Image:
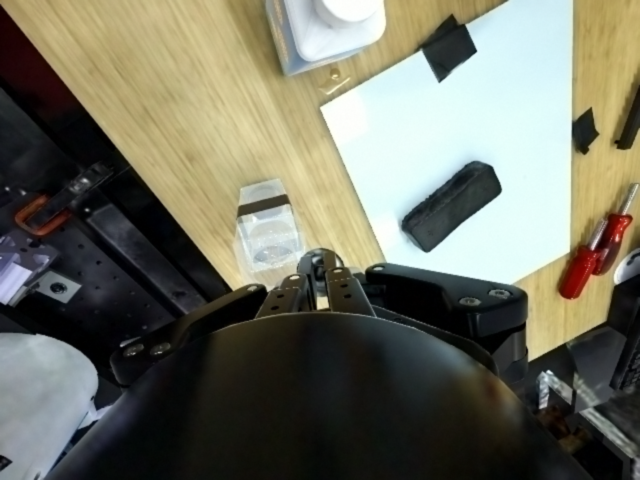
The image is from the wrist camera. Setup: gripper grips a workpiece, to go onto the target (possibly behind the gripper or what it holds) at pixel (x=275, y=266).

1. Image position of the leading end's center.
(320, 272)
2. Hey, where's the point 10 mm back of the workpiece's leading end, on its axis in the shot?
(320, 274)
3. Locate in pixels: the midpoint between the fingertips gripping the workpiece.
(320, 271)
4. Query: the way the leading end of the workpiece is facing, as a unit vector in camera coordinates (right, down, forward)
[0.04, 0.03, 1.00]
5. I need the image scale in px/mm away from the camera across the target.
1.3
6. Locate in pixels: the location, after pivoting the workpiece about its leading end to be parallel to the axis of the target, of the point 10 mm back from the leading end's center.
(324, 281)
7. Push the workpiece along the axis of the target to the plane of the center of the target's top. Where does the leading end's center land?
(316, 262)
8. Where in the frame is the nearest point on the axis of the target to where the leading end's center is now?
(276, 277)
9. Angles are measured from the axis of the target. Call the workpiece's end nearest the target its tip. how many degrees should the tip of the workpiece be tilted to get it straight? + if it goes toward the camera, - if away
+30°
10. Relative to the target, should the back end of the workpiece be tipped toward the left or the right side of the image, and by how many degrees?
Toward the right side, 8 degrees
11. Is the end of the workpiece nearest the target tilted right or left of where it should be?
right
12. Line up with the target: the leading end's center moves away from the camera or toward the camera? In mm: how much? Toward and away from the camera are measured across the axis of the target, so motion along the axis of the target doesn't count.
Toward, 6 mm
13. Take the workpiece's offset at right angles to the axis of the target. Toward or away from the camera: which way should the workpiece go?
Toward the camera
